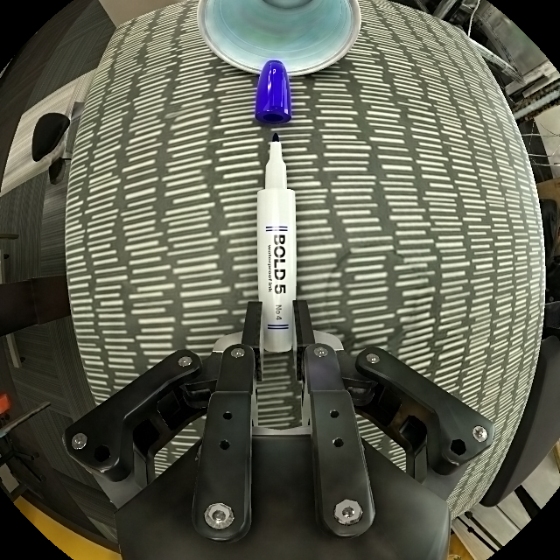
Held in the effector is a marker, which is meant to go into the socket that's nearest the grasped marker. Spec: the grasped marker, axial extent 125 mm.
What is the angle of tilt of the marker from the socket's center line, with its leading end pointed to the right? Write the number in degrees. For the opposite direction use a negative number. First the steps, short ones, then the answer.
Leading end at (275, 132)
50 mm back along its center line: (276, 212)
If it were straight, that would be at (275, 213)
The difference has a component of 1.4 px to the right
At about 1.86 px/mm, that's 1.4 / 1.86 = 0.8 mm
Its rear end leans asin(0.8 / 50) = 1° that way, so its leading end points to the left
Final answer: -1
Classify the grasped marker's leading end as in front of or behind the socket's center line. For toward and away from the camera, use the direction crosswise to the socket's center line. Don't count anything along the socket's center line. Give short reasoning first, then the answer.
Leading end at (275, 132), socket at (273, 117)
Gap along the axis ≈ 13.2 mm
Pushed straight in, it lands at (275, 114)
Its miss has a component of 2.6 px toward the viewer
Scale that way ≈ 0.84 px/mm
Offset = 2.6 / 0.84 = 3.1 mm
Final answer: In front
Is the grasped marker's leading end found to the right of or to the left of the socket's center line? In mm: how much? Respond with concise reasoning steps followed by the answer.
Leading end at (275, 132), socket at (273, 117)
Gap along the axis ≈ 13.2 mm
Pushed straight in, it lands at (275, 114)
Its miss has a component of 2.5 px to the right
Scale that way ≈ 1.65 px/mm
Offset = 2.5 / 1.65 = 1.5 mm
Final answer: Right, 1.5 mm
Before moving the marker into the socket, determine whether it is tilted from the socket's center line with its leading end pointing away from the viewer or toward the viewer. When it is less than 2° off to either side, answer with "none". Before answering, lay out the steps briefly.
If it were straight, the marker would be seen about 61° from end-on
It's seen about 58° from end-on
Its rear end leans 61 - 58 = 3° toward the viewer, so its leading end points away from the viewer
Final answer: Away
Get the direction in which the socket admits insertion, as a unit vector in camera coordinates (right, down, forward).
[0.00, -0.99, -0.10]
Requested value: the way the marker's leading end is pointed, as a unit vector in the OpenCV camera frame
[-0.01, -1.00, -0.06]
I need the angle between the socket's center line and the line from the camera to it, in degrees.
57°
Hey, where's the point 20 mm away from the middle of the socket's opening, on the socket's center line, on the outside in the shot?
(272, 144)
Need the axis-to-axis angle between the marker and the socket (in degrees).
2°
